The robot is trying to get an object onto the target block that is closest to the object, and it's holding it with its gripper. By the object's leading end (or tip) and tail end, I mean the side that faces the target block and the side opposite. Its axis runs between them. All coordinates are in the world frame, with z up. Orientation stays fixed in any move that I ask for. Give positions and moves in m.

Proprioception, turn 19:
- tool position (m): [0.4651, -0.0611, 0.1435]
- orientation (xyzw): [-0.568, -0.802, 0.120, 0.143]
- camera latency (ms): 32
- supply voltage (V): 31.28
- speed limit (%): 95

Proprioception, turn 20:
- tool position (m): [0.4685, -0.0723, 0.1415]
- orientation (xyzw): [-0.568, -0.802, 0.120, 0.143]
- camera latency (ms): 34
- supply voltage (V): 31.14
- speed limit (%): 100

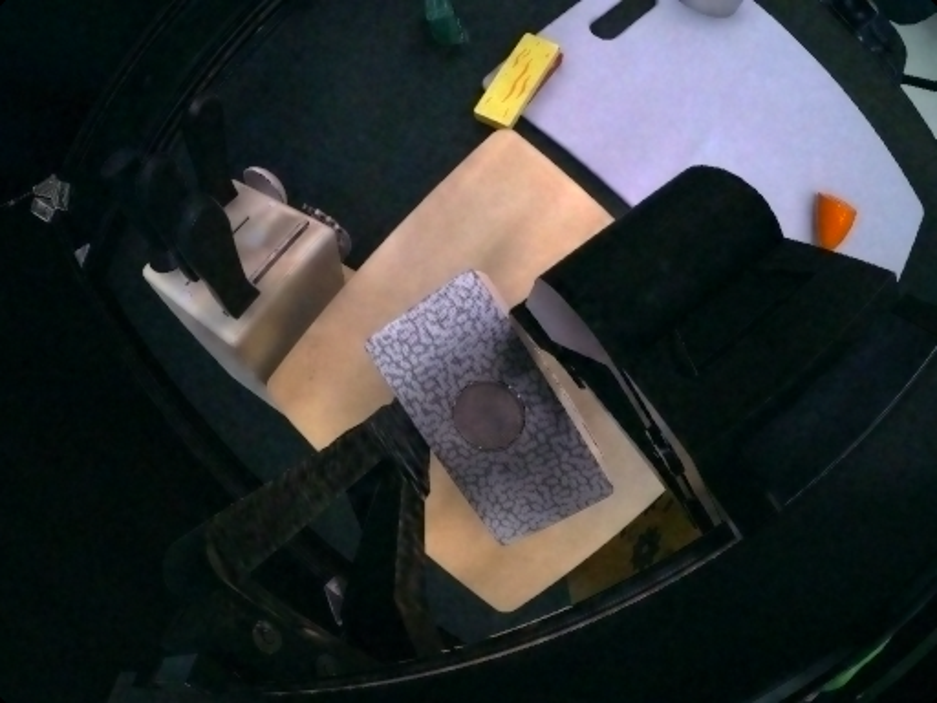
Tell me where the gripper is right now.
[0.4685, -0.0723, 0.1415]

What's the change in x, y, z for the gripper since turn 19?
[0.0034, -0.0112, -0.0020]

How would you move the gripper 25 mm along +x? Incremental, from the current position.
[0.0250, 0.0000, 0.0000]
